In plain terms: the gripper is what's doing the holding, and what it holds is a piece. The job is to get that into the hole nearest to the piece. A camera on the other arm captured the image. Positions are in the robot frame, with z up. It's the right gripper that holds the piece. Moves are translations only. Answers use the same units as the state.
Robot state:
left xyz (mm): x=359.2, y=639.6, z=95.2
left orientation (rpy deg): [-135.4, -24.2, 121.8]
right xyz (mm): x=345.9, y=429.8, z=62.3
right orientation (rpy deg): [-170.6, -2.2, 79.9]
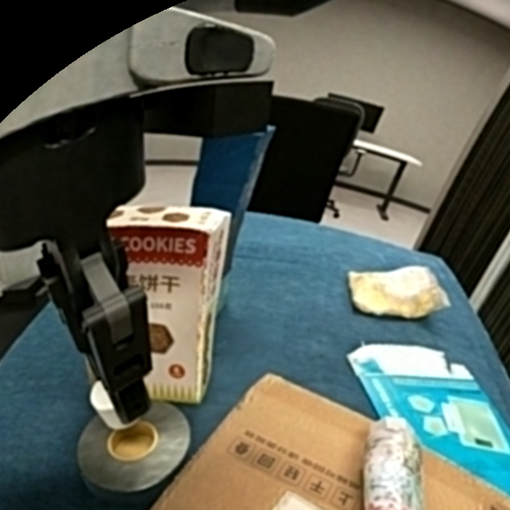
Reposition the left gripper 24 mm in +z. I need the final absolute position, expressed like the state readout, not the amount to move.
x=359.2, y=639.6, z=119.2
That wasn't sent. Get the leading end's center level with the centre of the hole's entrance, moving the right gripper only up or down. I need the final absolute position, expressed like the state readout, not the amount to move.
x=345.9, y=429.8, z=35.2
